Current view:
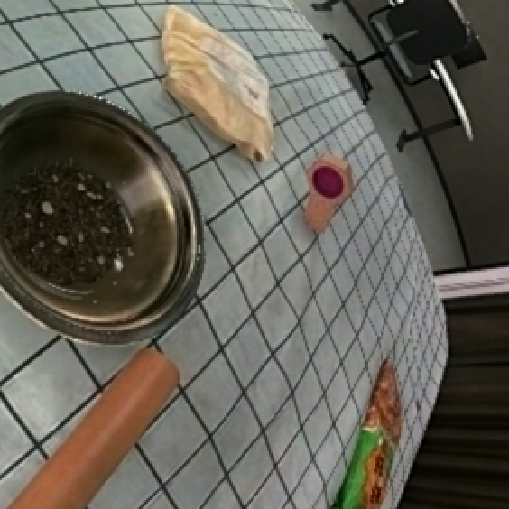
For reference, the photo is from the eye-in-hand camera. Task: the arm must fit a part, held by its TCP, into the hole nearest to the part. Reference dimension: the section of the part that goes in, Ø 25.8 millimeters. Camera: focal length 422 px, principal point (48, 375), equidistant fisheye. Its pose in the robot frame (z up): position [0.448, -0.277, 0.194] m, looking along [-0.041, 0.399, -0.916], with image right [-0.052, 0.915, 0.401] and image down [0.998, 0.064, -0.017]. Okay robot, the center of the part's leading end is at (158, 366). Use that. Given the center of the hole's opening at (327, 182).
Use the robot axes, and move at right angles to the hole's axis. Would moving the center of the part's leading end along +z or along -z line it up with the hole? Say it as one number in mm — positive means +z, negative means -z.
4.9
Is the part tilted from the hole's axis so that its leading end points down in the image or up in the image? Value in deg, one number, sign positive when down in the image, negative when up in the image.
-1
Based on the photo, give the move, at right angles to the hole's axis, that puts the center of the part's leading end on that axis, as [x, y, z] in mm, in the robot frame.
[4.1, 3.9, 4.9]
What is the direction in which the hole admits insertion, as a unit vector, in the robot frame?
[-0.69, 0.72, 0.00]
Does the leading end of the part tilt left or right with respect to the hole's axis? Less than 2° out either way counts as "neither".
Left
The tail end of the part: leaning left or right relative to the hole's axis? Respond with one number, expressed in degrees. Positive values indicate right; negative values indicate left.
5
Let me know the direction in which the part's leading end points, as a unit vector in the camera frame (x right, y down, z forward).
[0.63, -0.70, 0.33]
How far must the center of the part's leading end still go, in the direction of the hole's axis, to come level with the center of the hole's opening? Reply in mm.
Hard to tell from this far: probably 239 to 280 mm. A closer look would settle it.
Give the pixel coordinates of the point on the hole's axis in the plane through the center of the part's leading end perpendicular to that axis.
(170, 375)
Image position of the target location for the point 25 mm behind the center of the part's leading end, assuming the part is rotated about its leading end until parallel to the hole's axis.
(126, 401)
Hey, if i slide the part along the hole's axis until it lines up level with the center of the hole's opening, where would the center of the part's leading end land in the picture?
(320, 178)
